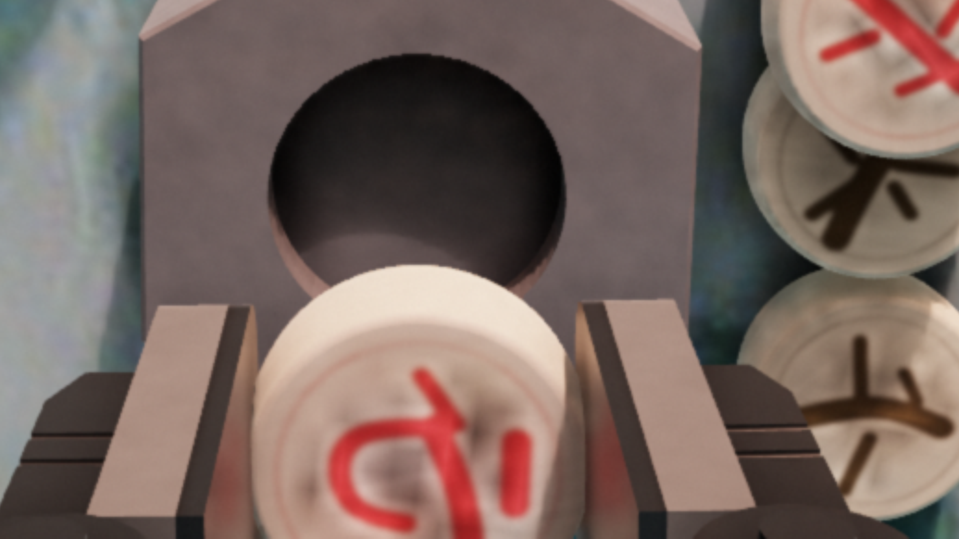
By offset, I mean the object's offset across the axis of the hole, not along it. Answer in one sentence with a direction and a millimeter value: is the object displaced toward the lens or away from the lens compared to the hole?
It is displaced 7.2 mm away from the lens.
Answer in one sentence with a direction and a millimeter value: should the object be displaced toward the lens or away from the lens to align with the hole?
It should be displaced 7.2 mm toward the lens.
